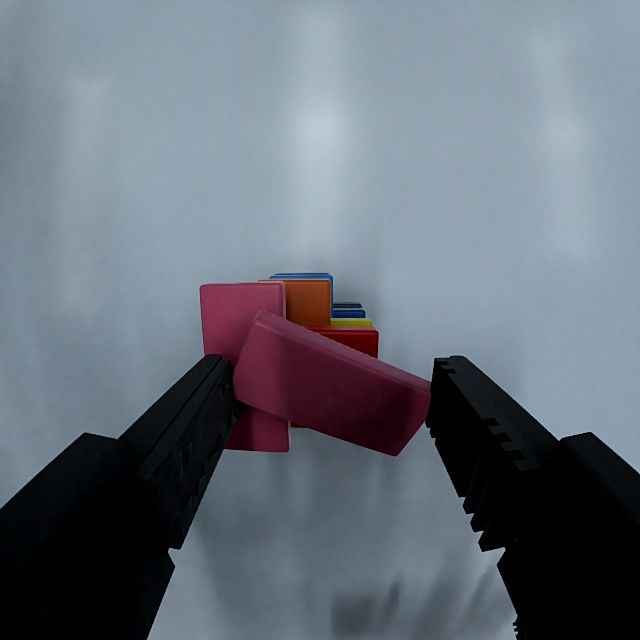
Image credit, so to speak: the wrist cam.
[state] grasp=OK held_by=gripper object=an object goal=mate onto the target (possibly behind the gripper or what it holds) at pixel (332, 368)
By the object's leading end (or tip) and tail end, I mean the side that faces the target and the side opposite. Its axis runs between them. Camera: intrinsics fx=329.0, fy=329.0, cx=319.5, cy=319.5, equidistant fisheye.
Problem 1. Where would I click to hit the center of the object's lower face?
[334, 383]
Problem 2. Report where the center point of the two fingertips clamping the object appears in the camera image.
[336, 392]
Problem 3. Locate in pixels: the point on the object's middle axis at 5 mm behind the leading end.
[334, 395]
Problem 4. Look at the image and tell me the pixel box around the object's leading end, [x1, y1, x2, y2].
[231, 307, 435, 440]
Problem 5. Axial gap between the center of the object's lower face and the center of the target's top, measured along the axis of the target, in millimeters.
9.0 mm
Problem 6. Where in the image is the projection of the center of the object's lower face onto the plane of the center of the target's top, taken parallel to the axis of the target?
[333, 369]
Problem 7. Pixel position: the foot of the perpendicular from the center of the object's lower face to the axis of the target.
[333, 381]
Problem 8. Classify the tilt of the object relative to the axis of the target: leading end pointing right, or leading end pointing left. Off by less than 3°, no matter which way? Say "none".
none
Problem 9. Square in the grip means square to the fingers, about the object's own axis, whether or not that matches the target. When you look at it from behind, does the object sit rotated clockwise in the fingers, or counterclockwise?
clockwise
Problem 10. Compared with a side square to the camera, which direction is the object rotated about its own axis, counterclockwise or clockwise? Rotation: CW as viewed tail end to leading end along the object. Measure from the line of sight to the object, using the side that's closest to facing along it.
Clockwise
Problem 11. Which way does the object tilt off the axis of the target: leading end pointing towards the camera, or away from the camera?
Towards
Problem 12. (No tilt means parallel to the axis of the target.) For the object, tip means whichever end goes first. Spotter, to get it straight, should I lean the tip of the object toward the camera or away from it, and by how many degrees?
Away from the camera, 11°
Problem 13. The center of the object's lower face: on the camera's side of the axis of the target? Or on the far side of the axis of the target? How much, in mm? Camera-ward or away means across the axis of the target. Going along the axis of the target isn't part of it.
0.3 mm to the far side
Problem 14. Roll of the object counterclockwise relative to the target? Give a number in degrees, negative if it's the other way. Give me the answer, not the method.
-24
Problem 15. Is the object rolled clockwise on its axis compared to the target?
Yes
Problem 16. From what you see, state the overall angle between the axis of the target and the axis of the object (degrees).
11
